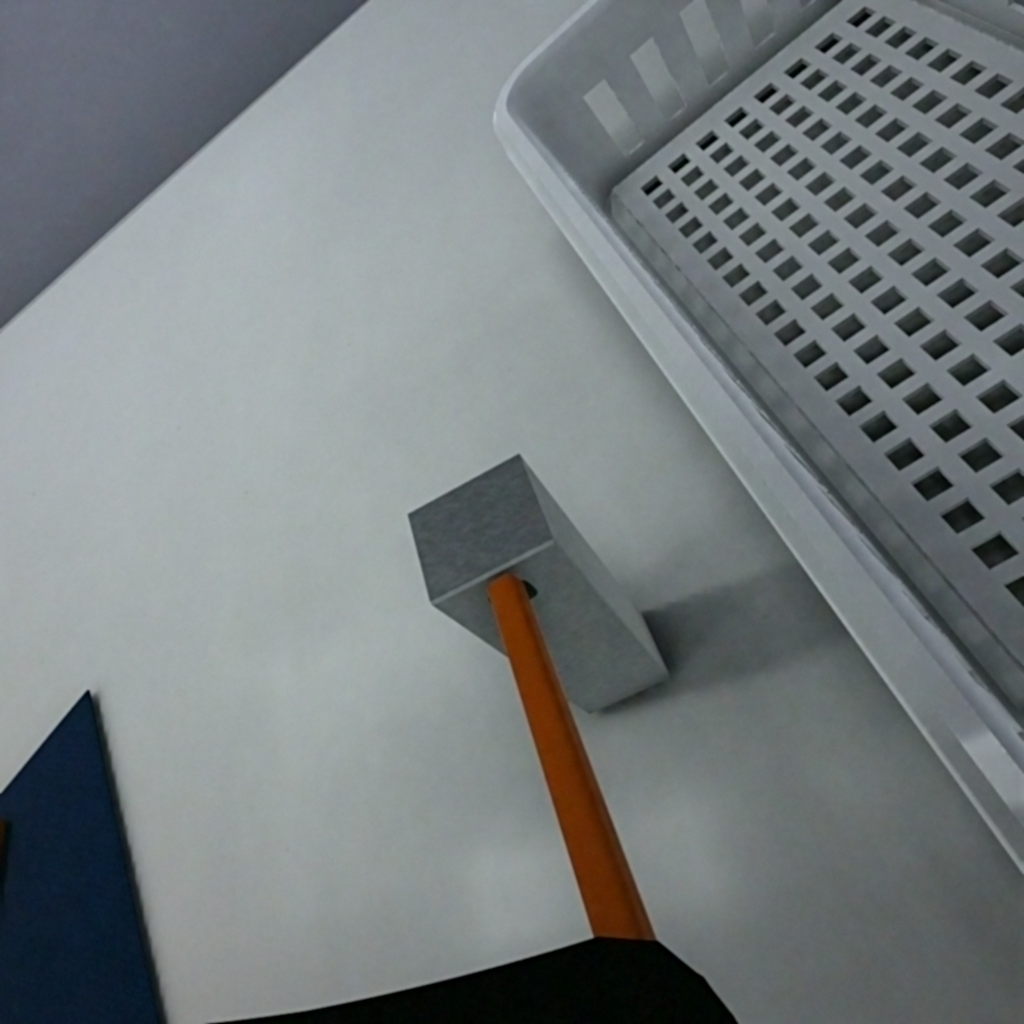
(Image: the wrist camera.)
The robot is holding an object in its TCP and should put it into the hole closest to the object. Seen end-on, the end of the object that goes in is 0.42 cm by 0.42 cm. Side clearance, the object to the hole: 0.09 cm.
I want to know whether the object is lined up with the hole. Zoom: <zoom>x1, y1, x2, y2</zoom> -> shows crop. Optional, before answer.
<zoom>310, 480, 660, 830</zoom>
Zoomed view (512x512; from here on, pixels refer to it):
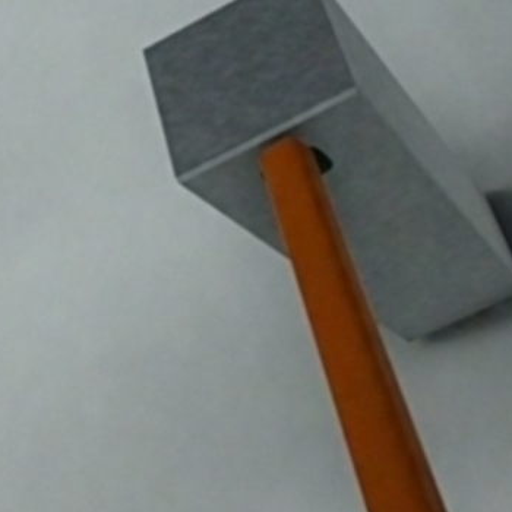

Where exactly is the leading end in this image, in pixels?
(284, 150)

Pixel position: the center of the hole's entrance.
(297, 169)

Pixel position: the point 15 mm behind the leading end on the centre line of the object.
(337, 307)

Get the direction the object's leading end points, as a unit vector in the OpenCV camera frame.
[-0.29, -0.76, 0.59]

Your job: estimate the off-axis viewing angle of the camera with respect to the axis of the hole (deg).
61.3

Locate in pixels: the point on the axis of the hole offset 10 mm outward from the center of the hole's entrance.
(330, 265)

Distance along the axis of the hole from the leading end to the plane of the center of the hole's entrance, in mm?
1.2 mm

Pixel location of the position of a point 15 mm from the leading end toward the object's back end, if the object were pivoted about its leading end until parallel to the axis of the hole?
(337, 308)

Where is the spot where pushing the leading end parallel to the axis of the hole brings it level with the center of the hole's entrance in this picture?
(280, 138)

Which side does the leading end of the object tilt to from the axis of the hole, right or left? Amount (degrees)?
0.2° left

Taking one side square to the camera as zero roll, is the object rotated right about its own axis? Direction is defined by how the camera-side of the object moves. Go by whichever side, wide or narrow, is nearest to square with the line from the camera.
no

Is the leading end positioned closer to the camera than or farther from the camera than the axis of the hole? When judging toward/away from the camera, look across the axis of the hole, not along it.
closer

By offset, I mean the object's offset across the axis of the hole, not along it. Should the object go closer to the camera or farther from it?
Farther

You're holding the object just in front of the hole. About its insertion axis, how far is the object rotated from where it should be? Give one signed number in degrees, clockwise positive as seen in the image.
-6.9°

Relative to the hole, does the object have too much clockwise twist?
No.
